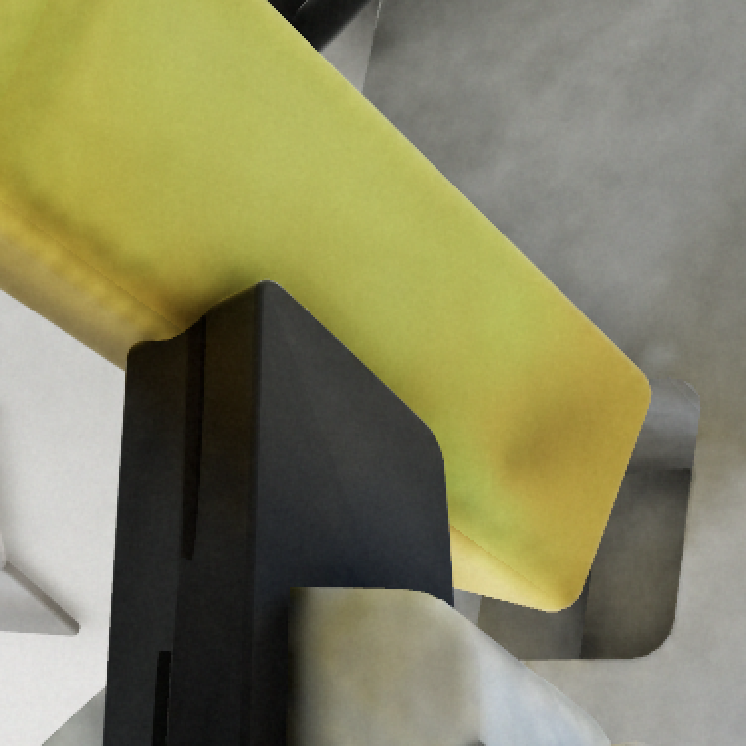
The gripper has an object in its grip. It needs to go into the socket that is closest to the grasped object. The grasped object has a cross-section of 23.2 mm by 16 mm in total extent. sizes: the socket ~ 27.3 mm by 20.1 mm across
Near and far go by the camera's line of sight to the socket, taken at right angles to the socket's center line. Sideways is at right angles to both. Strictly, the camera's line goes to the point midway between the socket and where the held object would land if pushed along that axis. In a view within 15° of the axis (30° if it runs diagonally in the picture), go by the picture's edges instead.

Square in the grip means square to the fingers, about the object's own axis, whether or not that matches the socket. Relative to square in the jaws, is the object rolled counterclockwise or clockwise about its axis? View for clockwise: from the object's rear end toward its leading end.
Clockwise

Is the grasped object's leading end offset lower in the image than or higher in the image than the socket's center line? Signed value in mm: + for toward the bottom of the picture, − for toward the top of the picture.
0.0

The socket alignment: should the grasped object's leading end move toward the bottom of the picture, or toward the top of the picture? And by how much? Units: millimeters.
0.0 mm

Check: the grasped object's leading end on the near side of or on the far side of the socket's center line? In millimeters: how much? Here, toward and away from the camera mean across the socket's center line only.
0.2 mm to the far side

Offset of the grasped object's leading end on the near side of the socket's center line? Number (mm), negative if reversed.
-0.2

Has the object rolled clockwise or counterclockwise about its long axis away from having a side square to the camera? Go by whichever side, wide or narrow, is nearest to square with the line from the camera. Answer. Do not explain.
Counterclockwise

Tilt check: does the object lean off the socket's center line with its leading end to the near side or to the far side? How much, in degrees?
1° to the far side

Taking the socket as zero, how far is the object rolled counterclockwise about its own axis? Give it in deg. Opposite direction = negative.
-14

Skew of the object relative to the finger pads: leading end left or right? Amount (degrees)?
1° left
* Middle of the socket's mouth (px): x=587, y=518
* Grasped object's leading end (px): x=553, y=489
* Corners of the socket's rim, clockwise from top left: x=514, y=393, x=704, y=373, x=669, y=657, x=470, y=663
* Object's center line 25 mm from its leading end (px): x=401, y=365
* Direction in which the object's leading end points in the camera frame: [0.49, 0.39, 0.78]
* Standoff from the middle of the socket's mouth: 6.3 mm
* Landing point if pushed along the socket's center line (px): x=586, y=516
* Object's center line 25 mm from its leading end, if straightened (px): x=402, y=361
